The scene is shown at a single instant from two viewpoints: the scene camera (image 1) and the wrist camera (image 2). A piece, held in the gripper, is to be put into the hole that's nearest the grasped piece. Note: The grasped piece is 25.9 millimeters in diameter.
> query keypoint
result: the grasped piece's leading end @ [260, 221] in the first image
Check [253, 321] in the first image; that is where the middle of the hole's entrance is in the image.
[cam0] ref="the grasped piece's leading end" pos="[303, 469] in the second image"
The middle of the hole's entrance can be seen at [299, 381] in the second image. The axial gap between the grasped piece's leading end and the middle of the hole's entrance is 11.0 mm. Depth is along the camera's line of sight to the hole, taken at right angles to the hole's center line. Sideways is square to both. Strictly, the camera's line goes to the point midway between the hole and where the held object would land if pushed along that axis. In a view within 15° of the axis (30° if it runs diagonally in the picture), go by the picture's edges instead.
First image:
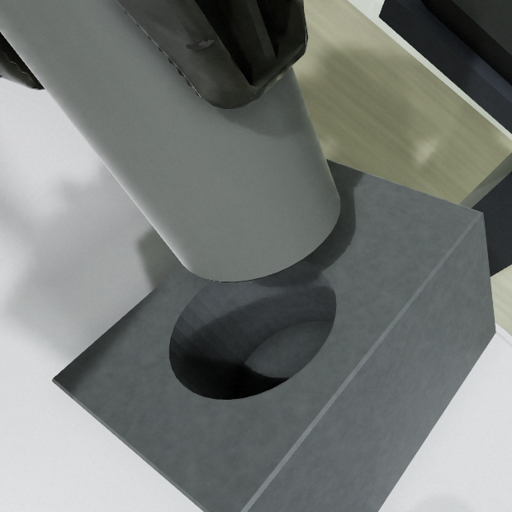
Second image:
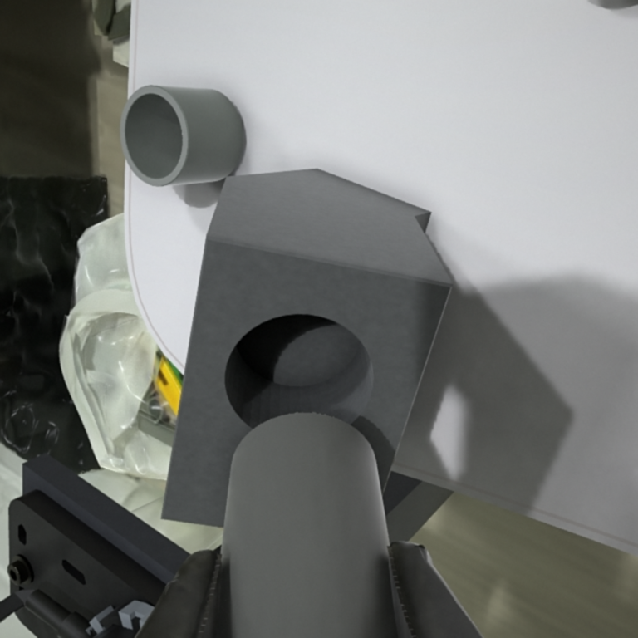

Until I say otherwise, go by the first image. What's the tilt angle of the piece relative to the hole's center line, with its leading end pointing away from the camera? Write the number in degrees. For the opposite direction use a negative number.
-1
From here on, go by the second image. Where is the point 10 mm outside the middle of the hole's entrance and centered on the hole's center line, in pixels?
[300, 410]
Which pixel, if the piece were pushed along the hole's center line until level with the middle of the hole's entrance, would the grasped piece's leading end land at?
[302, 434]
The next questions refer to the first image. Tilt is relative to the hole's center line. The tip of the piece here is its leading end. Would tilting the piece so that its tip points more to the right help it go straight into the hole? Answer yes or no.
yes
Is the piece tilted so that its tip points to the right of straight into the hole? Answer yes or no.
no
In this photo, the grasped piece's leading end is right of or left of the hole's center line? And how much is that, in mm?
Right, 9.8 mm
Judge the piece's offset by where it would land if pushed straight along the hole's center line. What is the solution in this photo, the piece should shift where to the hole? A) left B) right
A
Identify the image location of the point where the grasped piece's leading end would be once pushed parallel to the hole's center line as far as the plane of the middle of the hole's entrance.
[288, 266]
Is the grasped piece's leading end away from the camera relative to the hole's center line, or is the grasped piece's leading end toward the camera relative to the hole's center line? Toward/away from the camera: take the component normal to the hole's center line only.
Away
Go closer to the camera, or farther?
Closer.
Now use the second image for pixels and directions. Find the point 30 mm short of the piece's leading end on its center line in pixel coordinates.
[307, 613]
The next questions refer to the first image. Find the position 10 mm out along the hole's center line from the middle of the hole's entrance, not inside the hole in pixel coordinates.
[222, 283]
